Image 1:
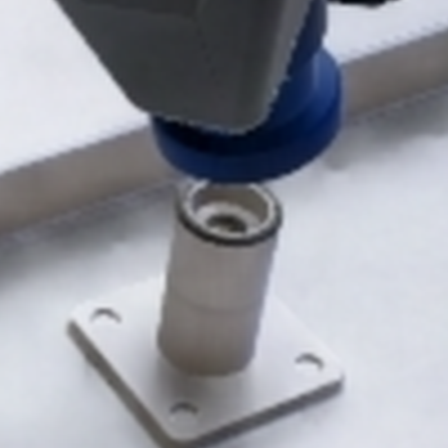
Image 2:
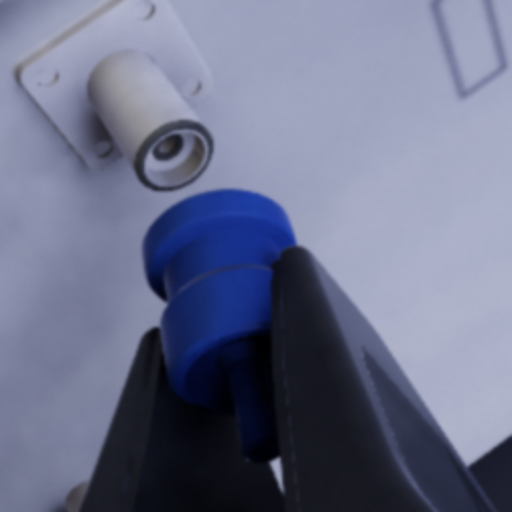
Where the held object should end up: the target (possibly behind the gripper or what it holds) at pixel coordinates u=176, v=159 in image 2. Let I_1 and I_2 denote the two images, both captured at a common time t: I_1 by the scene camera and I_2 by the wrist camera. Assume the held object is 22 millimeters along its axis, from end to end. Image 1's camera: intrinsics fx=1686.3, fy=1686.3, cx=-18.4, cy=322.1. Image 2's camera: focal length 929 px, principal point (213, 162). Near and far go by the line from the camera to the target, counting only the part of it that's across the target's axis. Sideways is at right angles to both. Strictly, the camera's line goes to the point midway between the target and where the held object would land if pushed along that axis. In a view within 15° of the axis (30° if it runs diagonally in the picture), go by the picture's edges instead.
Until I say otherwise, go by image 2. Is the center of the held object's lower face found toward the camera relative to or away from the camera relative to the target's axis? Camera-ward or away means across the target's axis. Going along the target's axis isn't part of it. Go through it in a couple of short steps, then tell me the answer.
Image 2: leading end at (216, 239), target at (176, 159)
Image 1: leading end at (247, 119), target at (229, 205)
Let g be the gap along the axis, d the offset away from image 2's camera, and s the offset to the right in image 2
s ≈ -1.3 mm
In image 2 it looks 8.2 mm out along the axis: 0.68 g + 0.73 d + 0.01 s = 8.2
In image 1 it looks 6.4 mm out along the axis: 0.77 g - 0.48 d + 0.42 s = 6.4
Solving: g = 10.1 mm, d = 1.8 mm
Answer: away
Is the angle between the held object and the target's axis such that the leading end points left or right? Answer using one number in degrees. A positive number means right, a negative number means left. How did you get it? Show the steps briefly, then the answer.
Leading end at (216, 239)
20 mm back along its center line: (261, 432)
If it were straight, that would be at (327, 400)
The difference has a component of 72.6 px left
At about 13.05 px/mm, that's 72.6 / 13.05 = 5.6 mm
Its tail end leans asin(5.6 / 20) = 16° that way, so its leading end points right
Answer: 16
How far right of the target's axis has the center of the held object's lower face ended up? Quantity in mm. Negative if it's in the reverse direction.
-1.3
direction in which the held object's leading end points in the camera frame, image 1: [0.22, 0.61, 0.76]
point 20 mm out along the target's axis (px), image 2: (271, 292)
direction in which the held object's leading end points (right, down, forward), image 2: [-0.17, -0.68, 0.71]
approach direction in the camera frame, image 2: [-0.42, -0.56, 0.71]
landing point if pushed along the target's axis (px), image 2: (173, 177)
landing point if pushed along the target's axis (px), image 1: (229, 223)
